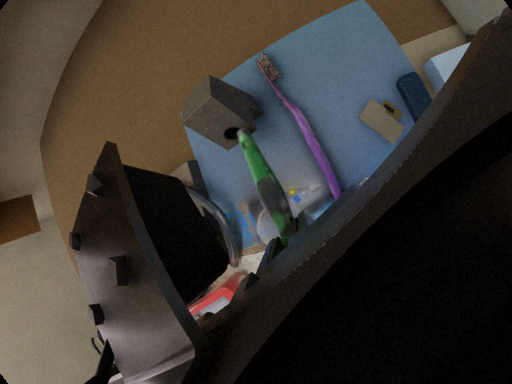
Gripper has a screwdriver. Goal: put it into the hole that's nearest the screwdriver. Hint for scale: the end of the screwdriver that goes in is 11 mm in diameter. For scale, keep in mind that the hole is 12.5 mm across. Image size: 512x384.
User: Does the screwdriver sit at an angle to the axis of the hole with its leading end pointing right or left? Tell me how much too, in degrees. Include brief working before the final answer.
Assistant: Leading end at [242, 131]
50 mm back along its center line: [266, 181]
If it were straight, that would be at [255, 187]
The difference has a component of 12.0 px right
At about 1.61 px/mm, that's 12.0 / 1.61 = 7.5 mm
Its tail end leans asin(7.5 / 50) = 9° that way, so its leading end points left
=> Left, 9°
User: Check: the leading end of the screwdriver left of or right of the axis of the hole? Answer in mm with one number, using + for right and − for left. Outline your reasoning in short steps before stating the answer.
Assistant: Leading end at [242, 131], hole at [232, 133]
Gap along the axis ≈ 2.5 mm
Pushed straight in, it lands at [241, 129]
Its miss has a component of 9.6 px right
Scale that way ≈ 1.3 px/mm
Offset = 9.6 / 1.3 = 7.4 mm
=> 7.4
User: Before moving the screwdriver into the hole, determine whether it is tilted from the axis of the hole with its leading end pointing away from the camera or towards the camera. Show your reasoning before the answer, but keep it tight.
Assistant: Leading end at [242, 131]
50 mm back along its center line: [266, 181]
If it were straight, that would be at [255, 187]
The difference has a component of 2.1 px towards the camera
At about 0.83 px/mm, that's 2.1 / 0.83 = 2.5 mm
Its tail end leans asin(2.5 / 50) = 3° that way, so its leading end points away from the camera
=> Away
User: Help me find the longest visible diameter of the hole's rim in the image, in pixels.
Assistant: 16 px
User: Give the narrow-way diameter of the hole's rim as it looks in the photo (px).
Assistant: 11 px
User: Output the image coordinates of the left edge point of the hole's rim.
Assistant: [224, 135]
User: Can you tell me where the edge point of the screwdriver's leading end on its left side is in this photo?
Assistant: [236, 133]
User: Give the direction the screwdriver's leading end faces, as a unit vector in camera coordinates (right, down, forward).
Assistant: [-0.34, -0.78, 0.52]
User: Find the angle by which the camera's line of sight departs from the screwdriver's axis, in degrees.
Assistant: 43°
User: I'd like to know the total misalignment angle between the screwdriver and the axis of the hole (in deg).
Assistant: 9°
